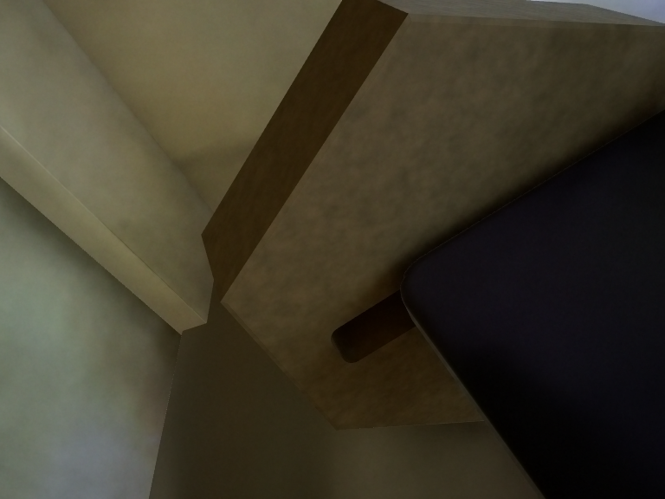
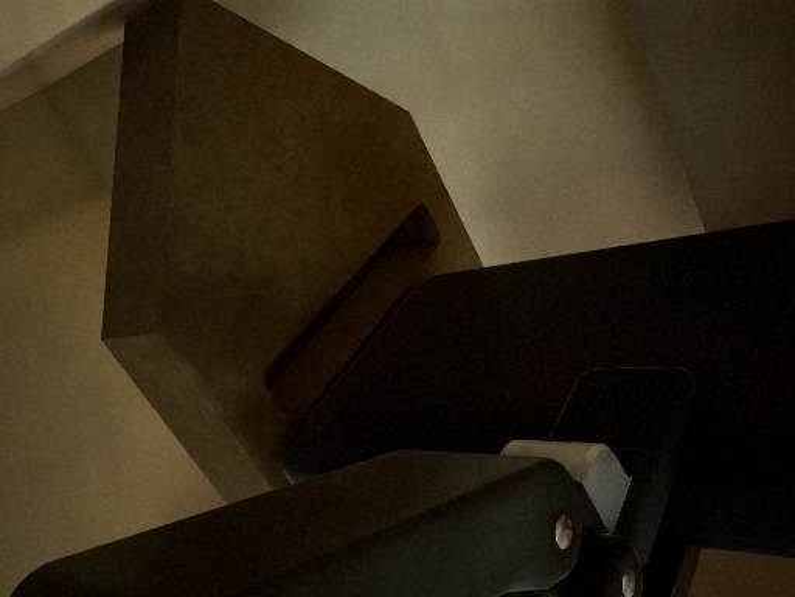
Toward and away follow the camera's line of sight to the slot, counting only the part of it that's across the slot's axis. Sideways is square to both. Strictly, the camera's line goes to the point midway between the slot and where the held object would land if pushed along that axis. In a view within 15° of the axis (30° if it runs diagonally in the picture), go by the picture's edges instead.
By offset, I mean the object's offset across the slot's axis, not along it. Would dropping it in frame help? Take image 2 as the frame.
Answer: No

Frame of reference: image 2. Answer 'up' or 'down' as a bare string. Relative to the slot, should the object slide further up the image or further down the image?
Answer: up

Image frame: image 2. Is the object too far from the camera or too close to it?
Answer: Too close to the camera, by 6.3 mm.
